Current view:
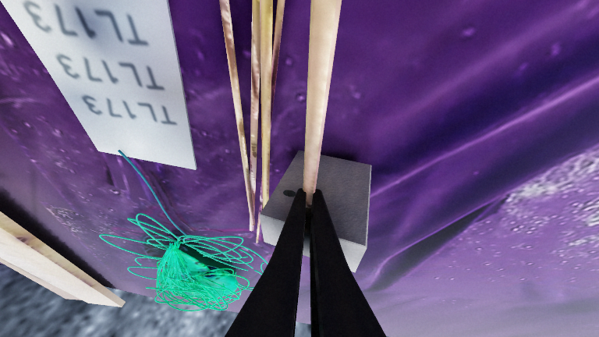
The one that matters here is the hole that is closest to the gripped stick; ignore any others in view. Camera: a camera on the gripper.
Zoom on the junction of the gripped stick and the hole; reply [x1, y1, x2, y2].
[270, 150, 390, 270]
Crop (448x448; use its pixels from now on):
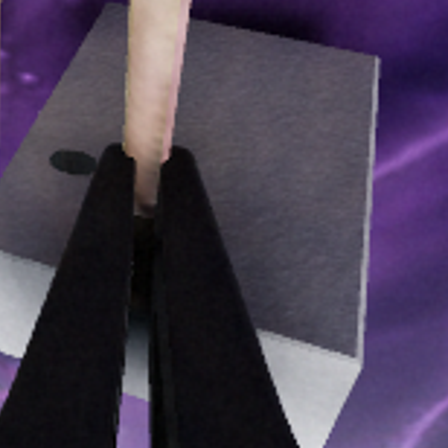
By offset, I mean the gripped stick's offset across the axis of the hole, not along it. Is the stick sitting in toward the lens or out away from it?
in
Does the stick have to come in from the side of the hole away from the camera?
No
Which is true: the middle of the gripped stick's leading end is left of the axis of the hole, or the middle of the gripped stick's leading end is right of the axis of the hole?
right
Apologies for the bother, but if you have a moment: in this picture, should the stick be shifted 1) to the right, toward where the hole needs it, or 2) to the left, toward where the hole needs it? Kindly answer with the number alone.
2
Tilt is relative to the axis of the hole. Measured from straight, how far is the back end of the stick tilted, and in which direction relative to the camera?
19.2°, toward the camera
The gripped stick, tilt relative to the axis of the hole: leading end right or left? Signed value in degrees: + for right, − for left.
+1.2
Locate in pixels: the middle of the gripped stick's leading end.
[141, 205]
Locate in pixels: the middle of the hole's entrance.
[73, 162]
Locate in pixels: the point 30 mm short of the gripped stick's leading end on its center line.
[152, 81]
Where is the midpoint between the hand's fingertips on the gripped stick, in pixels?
[146, 172]
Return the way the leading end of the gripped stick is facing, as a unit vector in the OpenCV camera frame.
[0.01, 0.52, 0.85]
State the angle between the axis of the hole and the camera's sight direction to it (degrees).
43.3°
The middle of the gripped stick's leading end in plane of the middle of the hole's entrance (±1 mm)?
yes
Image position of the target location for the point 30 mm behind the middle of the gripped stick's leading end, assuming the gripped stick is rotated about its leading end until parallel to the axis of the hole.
[157, 2]
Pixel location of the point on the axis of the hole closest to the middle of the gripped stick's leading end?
[73, 157]
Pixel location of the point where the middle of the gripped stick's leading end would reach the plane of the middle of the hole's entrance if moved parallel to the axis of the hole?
[141, 210]
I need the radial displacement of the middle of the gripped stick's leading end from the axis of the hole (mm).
11.8 mm
